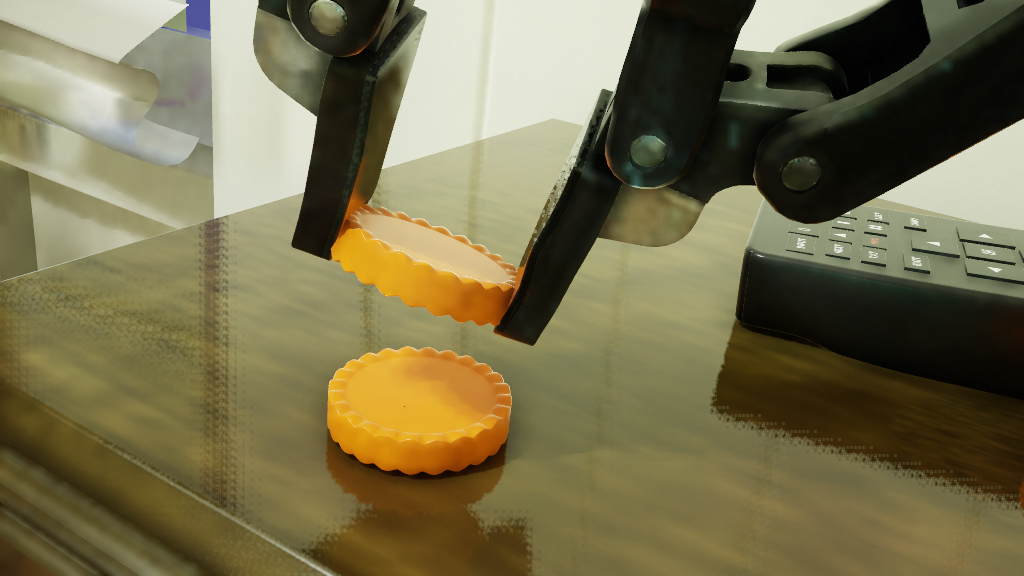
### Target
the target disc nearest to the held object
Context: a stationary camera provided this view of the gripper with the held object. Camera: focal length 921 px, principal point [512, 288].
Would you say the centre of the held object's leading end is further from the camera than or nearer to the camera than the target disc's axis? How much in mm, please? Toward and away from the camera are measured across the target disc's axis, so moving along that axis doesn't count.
0.7 mm nearer
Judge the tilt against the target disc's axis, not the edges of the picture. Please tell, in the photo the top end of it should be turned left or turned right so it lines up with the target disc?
left
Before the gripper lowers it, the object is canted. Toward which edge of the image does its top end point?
Right
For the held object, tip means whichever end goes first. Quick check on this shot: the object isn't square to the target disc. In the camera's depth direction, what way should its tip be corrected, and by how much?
Away from the camera, 9°
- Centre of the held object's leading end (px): [420, 282]
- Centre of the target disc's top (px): [421, 388]
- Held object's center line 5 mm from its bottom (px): [431, 254]
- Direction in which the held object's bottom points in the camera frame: [-0.39, 0.89, 0.22]
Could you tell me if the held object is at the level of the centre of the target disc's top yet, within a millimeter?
No
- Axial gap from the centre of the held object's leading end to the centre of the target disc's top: 20.6 mm
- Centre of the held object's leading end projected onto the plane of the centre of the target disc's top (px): [413, 390]
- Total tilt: 20°
